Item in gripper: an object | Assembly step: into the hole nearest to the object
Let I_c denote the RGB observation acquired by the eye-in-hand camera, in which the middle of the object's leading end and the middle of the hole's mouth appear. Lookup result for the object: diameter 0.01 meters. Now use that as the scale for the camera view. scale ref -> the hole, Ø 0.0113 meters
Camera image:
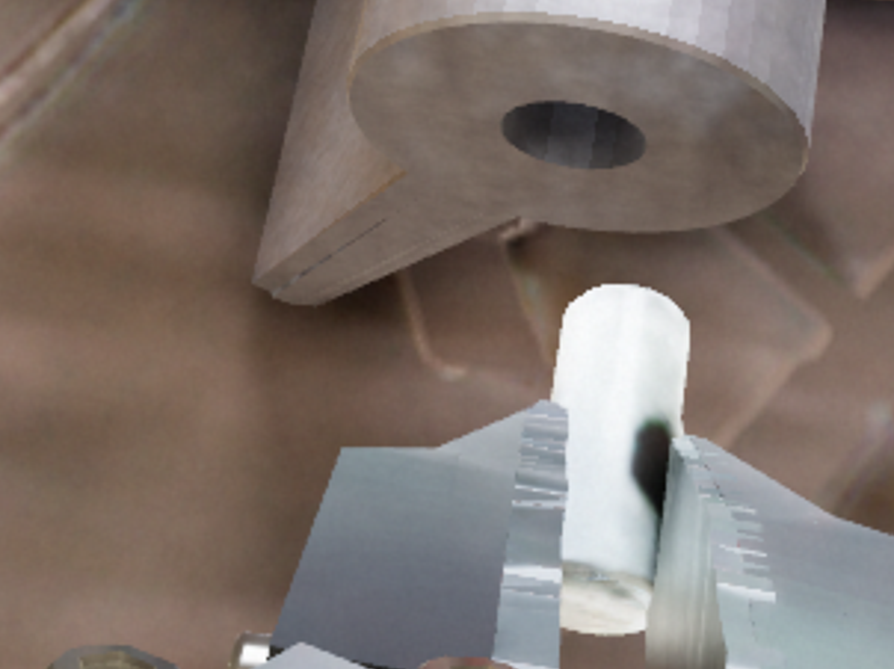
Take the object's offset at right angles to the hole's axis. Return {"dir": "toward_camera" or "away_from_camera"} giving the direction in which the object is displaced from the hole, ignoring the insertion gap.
{"dir": "toward_camera"}
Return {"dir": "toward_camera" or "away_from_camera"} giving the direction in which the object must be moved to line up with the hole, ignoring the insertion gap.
{"dir": "away_from_camera"}
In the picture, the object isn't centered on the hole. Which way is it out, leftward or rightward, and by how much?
Rightward, 6 mm
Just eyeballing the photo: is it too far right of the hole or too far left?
It's too far right.
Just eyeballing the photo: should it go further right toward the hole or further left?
It should go further left.
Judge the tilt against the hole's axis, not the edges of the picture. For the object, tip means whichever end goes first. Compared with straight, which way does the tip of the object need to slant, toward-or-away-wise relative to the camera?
Toward the camera
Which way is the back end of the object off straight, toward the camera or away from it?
Toward the camera, by 11.4°.
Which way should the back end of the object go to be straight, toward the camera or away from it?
Away from the camera, by 11.4°.
